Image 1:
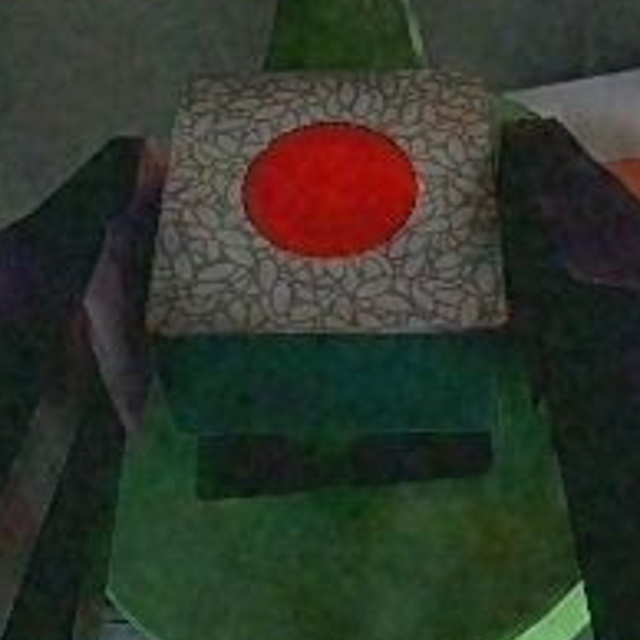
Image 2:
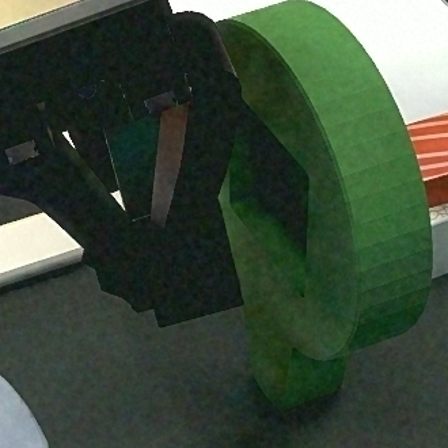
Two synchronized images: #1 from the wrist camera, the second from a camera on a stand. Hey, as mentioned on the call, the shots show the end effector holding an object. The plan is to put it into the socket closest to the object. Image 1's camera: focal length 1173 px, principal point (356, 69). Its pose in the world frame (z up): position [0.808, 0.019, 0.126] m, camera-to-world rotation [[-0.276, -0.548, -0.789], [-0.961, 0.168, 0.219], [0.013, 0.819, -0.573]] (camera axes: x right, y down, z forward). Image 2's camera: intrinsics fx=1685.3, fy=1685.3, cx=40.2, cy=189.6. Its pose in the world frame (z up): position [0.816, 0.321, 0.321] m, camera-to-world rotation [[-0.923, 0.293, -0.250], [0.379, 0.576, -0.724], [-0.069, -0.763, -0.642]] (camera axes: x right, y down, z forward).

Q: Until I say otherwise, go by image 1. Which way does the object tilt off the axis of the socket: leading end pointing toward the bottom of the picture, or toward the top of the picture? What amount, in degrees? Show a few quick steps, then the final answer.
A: Leading end at (337, 295)
20 mm back along its center line: (330, 189)
If it were straight, that would be at (282, 221)
The difference has a component of 29.7 px toward the top of the picture
At about 8.26 px/mm, that's 29.7 / 8.26 = 3.6 mm
Its tail end leans asin(3.6 / 20) = 10° that way, so its leading end points toward the bottom of the picture
=> 10 degrees down
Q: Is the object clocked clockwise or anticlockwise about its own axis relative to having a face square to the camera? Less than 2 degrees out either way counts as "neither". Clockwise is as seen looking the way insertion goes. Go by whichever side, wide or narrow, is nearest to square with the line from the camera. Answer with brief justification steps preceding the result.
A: Across its leading end, its midline runs from (186, 297) to (487, 293)
Square to the camera, that would run from (186, 306) to (486, 285)
So it's rolled about 4° clockwise
=> clockwise
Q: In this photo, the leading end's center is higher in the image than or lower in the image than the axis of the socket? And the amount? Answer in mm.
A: 0.7 mm higher
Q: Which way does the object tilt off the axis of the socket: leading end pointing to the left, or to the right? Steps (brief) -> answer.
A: Leading end at (337, 295)
20 mm back along its center line: (330, 189)
If it were straight, that would be at (282, 221)
The difference has a component of 44.0 px to the right
At about 8.94 px/mm, that's 44.0 / 8.94 = 4.9 mm
Its tail end leans asin(4.9 / 20) = 14° that way, so its leading end points to the left
=> left
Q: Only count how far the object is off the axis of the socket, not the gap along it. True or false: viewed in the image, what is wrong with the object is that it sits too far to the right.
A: True
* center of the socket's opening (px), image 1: (338, 339)
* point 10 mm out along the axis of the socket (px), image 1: (314, 309)
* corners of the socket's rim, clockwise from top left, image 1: (210, 230), (470, 190), (493, 473), (194, 502)
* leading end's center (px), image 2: (215, 200)
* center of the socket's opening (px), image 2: (266, 191)
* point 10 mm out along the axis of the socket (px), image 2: (228, 204)
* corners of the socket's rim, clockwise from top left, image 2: (229, 84), (309, 175), (304, 300), (229, 206)
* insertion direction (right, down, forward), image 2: [0.92, -0.29, 0.25]
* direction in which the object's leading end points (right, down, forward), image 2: [0.96, -0.27, -0.06]
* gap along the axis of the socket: 11.6 mm
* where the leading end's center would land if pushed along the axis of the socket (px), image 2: (260, 186)
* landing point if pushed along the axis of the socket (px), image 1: (363, 331)
